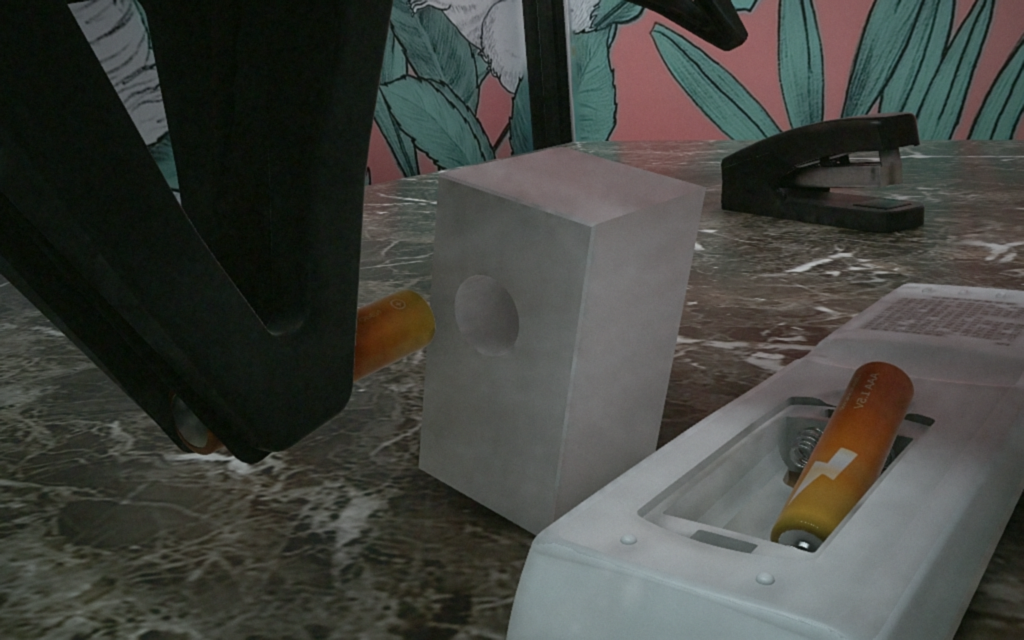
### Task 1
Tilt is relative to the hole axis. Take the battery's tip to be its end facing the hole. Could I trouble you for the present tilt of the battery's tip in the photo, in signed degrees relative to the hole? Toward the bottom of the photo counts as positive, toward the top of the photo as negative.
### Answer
-3°
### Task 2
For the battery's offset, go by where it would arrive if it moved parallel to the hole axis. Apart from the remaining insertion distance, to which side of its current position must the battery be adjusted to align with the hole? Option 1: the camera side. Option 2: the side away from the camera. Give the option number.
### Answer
1
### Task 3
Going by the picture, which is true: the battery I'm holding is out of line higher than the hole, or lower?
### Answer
higher
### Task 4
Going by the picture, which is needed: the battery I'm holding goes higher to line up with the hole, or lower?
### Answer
lower
